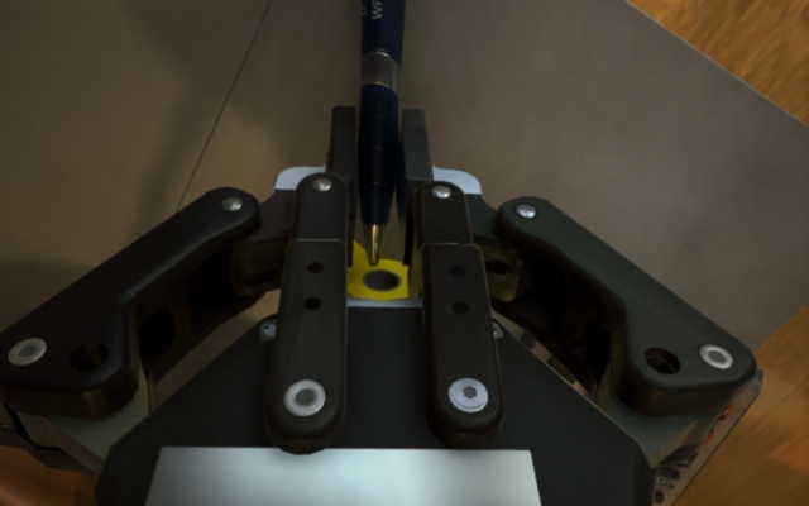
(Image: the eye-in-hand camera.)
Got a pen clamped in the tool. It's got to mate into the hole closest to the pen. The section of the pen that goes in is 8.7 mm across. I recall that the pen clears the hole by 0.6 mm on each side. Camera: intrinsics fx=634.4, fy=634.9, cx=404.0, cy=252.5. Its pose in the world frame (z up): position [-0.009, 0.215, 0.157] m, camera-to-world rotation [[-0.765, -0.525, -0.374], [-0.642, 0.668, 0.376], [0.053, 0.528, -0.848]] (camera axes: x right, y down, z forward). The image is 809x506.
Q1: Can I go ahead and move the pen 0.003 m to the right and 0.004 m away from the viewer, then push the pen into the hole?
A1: Not yet. That move goes the wrong way. Tilt the pen's rear end 3° toward the viewer, pivoting on its leading end. Shift the pen 0.003 m to the right and 0.004 m toward the viewer. Then slide it straight in.
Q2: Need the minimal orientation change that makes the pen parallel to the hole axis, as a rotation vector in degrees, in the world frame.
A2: [-3, -2, 0]
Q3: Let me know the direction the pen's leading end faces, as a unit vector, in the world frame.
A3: [-0.59, 0.80, 0.06]
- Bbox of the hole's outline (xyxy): [365, 271, 398, 290]
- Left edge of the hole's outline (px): [365, 279]
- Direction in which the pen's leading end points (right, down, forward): [-0.06, 0.88, 0.47]
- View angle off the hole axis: 56°
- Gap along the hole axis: 0.003 m
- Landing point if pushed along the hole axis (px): [372, 272]
